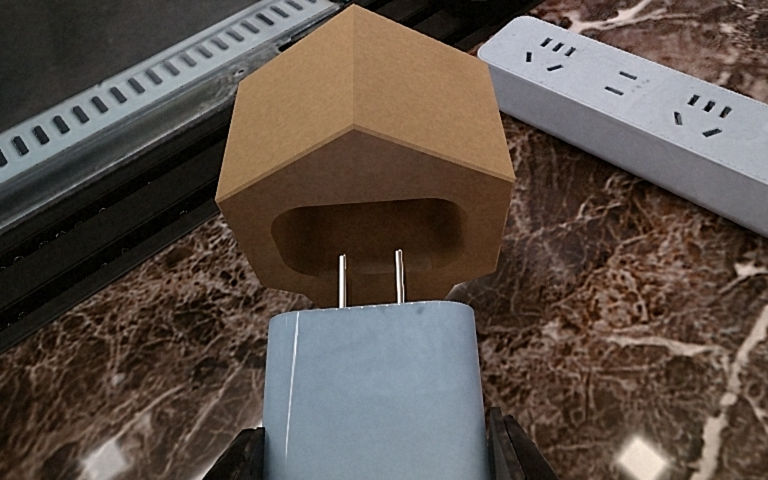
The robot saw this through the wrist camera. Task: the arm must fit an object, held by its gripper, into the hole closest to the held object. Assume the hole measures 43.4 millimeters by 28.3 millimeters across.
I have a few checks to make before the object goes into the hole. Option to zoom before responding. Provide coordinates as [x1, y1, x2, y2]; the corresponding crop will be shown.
[130, 30, 580, 480]
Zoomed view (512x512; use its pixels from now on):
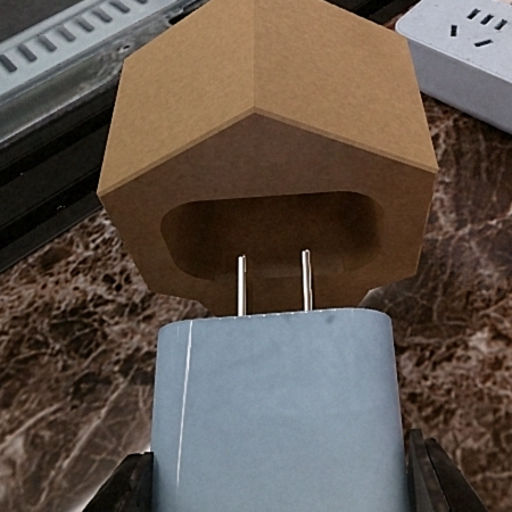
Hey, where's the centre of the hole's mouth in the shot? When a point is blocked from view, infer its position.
(274, 240)
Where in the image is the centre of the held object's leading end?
(276, 255)
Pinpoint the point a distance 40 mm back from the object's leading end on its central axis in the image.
(280, 470)
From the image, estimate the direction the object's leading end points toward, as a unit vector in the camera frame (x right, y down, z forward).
[-0.03, -0.91, 0.41]
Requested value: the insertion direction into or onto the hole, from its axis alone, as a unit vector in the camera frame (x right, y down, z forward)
[-0.03, -0.82, 0.57]
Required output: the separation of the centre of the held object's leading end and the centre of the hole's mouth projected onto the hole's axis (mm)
2.5 mm
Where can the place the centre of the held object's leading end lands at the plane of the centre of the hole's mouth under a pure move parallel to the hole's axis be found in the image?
(276, 245)
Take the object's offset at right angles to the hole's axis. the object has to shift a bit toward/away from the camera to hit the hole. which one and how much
toward, 1.6 mm
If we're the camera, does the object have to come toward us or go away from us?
toward us
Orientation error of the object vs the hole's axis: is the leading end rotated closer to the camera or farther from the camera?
Closer
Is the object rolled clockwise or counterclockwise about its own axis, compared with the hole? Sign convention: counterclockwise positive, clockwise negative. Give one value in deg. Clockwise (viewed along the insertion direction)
7
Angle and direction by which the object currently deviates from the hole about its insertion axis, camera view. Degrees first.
7° counterclockwise
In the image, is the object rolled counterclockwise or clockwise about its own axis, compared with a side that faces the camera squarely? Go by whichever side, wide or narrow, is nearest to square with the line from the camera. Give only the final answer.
Counterclockwise
